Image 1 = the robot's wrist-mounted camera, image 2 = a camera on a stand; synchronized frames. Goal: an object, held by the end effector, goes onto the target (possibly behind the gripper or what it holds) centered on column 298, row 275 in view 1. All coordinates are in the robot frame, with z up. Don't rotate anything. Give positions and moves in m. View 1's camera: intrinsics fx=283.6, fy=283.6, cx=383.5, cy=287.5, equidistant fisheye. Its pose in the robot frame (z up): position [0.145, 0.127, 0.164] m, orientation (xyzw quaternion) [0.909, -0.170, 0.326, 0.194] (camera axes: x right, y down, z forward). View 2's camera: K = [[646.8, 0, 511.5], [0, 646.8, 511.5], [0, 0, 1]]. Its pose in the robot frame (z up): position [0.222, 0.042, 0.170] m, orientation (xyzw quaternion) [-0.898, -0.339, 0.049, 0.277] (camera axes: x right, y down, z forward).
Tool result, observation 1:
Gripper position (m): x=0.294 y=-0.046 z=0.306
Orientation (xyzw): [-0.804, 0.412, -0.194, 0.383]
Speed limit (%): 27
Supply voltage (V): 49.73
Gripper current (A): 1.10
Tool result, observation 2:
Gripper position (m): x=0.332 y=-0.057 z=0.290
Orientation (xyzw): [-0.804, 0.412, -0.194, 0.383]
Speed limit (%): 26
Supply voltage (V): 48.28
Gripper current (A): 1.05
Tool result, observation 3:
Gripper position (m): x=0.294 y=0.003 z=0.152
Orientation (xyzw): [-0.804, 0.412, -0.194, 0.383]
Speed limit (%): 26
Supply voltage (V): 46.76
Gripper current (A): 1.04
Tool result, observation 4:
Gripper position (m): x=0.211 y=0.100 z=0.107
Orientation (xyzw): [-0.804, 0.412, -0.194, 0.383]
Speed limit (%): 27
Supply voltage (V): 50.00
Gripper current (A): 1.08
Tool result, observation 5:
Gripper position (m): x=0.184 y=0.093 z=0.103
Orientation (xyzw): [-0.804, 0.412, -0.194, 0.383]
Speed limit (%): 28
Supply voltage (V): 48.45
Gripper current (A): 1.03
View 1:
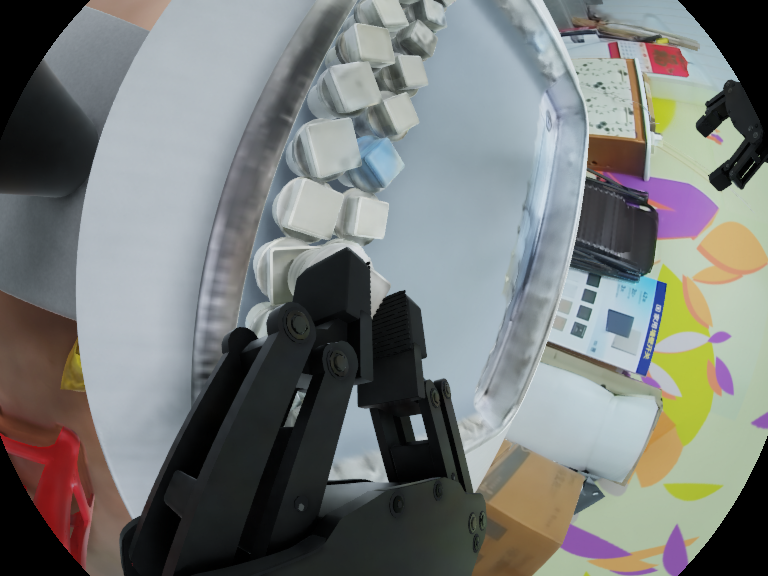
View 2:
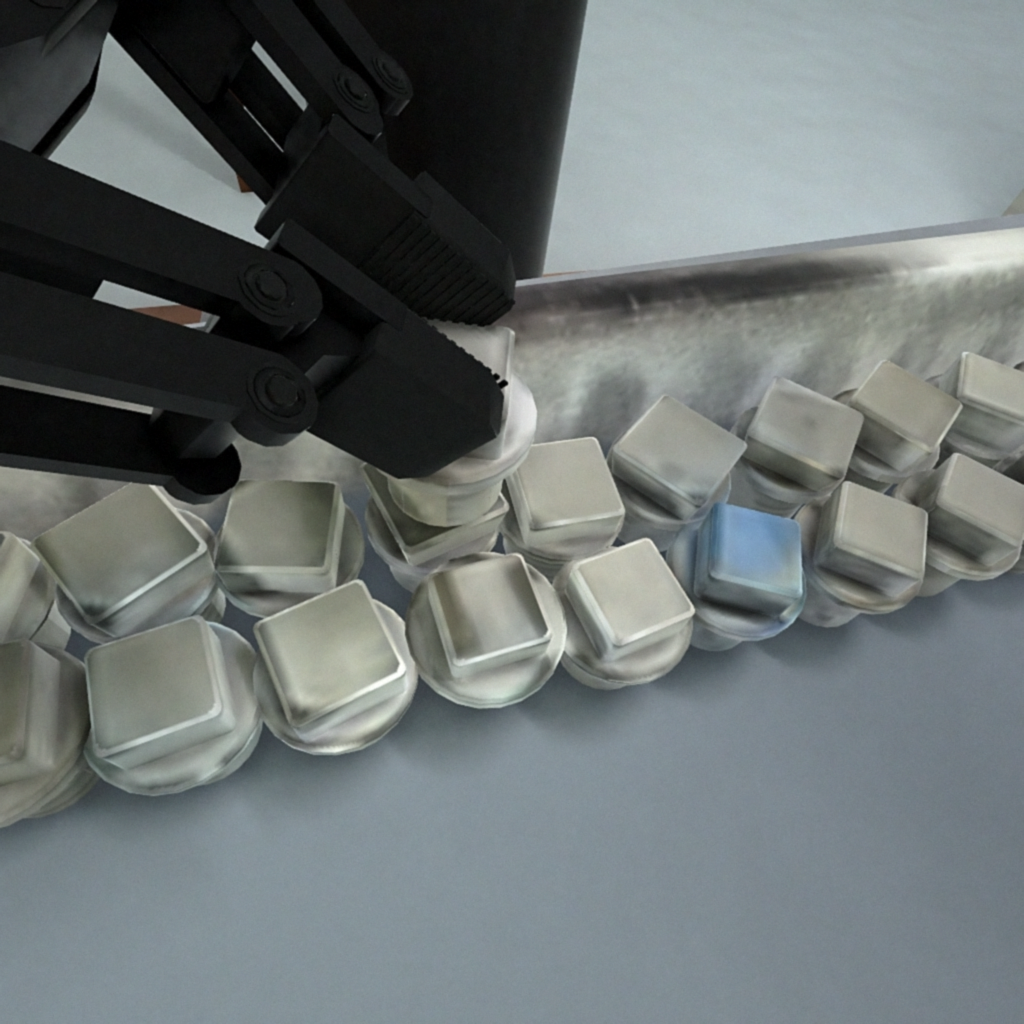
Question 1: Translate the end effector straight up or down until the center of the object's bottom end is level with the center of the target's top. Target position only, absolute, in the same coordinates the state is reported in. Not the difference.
x=0.184 y=0.093 z=0.098
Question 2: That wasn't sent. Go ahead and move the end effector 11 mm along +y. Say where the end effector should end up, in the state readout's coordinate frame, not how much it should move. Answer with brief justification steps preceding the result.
Now at x=0.184 y=0.093 z=0.103
Move by x=0.000 y=0.011 z=0.000
x: 0.184 + 0.000 = 0.184
y: 0.093 + 0.011 = 0.104
z: 0.103 + 0.000 = 0.103
Answer: x=0.184 y=0.104 z=0.103
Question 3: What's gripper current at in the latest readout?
1.03 A
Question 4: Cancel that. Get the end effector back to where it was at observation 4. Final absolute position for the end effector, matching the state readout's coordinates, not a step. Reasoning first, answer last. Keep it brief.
Now at x=0.184 y=0.093 z=0.103
Move by x=0.027 y=0.007 z=0.004
x: 0.184 + 0.027 = 0.211
y: 0.093 + 0.007 = 0.100
z: 0.103 + 0.004 = 0.107
Answer: x=0.211 y=0.100 z=0.107
